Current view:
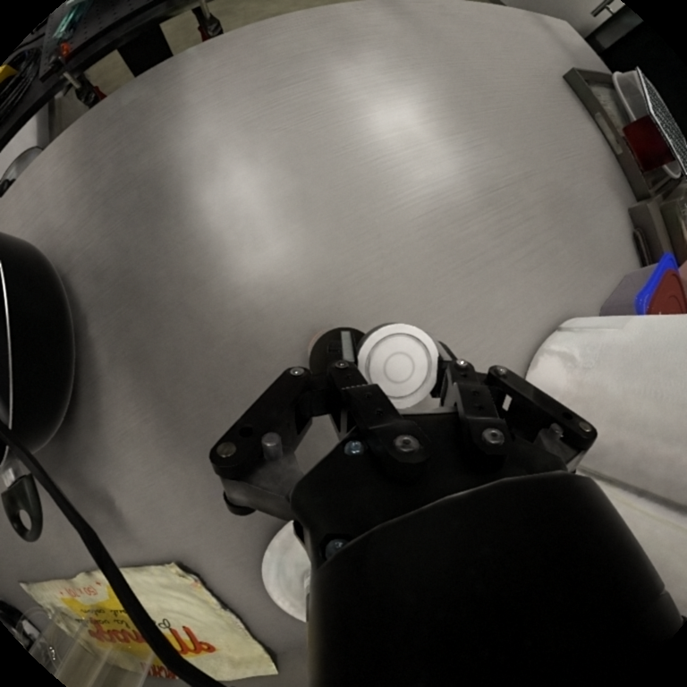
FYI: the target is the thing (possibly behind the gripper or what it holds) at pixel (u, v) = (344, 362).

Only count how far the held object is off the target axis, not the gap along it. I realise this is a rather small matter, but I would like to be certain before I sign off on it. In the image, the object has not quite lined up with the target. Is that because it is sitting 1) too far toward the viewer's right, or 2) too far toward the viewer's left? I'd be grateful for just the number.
1
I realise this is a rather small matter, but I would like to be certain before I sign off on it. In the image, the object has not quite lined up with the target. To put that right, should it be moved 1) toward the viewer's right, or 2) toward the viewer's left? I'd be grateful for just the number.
2
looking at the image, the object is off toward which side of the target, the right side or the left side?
the right side
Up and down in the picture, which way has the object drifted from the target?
Up
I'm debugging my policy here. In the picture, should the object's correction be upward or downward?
Downward
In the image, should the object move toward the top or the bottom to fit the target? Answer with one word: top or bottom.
bottom
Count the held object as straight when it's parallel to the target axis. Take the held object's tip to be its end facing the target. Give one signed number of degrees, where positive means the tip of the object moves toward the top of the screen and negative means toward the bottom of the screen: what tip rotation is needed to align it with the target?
-5
